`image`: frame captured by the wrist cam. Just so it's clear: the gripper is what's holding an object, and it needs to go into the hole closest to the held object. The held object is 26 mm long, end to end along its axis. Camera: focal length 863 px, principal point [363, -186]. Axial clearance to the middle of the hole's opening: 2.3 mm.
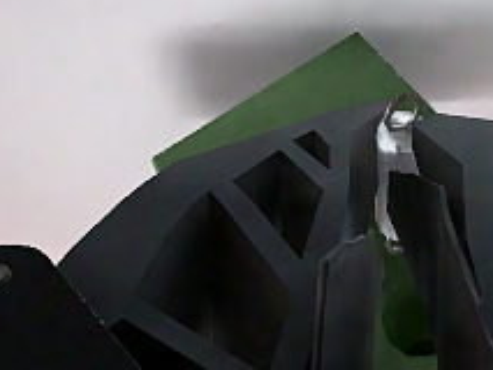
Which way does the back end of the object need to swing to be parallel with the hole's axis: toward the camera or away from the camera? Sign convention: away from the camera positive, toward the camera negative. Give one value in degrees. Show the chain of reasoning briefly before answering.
If it were straight, the object would be seen about 30° from end-on
It's seen about 42° from end-on
Its back end leans 42 - 30 = 12° away from the camera, so its leading end points toward the camera
Answer: -12
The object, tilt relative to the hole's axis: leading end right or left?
left
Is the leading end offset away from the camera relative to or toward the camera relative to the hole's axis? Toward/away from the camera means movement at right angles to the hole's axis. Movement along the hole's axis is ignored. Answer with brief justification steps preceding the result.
Leading end at [403, 252], hole at [418, 317]
Gap along the axis ≈ 2.3 mm
Pushed straight in, it lands at [405, 261]
Its miss has a component of 57.6 px away from the camera
Scale that way ≈ 7.52 px/mm
Offset = 57.6 / 7.52 = 7.7 mm
Answer: away
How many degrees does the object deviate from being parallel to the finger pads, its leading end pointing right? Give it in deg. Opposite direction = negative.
1
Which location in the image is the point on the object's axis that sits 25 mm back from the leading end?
[403, 102]
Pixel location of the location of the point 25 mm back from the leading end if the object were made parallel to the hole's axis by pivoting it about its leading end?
[383, 137]
